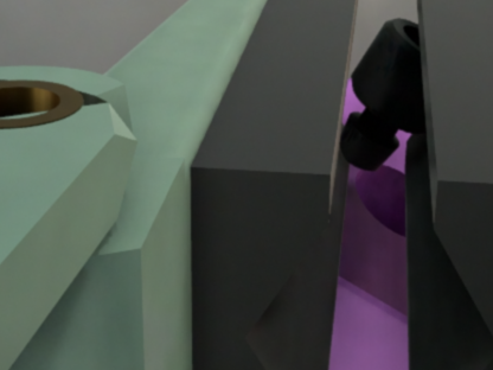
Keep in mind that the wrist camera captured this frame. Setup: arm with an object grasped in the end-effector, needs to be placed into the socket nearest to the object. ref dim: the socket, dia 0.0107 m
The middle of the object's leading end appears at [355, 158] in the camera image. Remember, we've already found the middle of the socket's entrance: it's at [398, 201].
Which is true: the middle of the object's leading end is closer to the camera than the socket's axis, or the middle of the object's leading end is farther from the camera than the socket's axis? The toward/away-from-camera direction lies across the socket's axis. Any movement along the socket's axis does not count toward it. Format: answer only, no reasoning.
closer
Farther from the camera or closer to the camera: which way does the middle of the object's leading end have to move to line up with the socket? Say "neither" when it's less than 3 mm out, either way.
farther
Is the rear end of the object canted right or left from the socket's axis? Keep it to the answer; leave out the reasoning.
left
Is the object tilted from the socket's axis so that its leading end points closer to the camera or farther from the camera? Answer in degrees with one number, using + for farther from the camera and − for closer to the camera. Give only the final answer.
-9
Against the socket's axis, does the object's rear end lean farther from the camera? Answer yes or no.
yes
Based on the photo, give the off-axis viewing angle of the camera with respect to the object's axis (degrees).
68 deg
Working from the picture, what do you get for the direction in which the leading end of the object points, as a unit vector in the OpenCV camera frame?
[-0.54, 0.78, 0.30]
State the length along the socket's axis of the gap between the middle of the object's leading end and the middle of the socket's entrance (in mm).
3 mm
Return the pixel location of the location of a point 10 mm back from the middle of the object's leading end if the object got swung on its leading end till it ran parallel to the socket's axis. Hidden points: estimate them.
[409, 88]
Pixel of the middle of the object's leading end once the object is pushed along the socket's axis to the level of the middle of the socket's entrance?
[338, 179]
